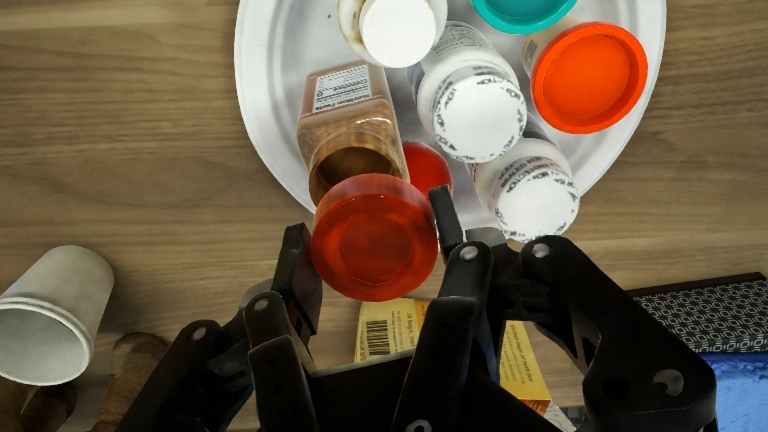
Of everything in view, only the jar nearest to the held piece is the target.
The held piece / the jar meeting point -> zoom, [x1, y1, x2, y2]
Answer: [220, 70, 480, 330]
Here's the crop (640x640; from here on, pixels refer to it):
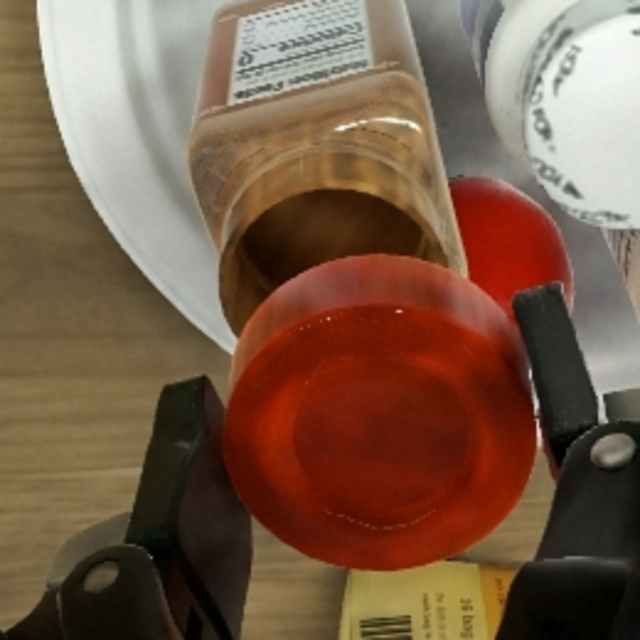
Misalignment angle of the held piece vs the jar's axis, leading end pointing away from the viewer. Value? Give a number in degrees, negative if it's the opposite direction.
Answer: 2
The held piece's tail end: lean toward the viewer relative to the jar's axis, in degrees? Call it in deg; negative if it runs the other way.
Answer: 2
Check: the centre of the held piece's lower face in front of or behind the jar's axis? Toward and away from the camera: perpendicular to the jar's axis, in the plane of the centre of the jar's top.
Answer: Behind
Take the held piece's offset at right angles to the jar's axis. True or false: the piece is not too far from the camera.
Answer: False
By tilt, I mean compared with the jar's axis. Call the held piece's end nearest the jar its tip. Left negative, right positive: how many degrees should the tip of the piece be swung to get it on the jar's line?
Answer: -2°
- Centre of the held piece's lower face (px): (380, 390)
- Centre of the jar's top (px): (334, 287)
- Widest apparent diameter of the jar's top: 232 px
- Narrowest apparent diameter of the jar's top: 202 px
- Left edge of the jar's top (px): (216, 294)
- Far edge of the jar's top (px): (341, 386)
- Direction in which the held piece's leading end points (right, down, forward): [-0.02, -0.49, 0.87]
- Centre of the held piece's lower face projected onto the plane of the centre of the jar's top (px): (374, 317)
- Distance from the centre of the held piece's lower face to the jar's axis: 8.4 mm
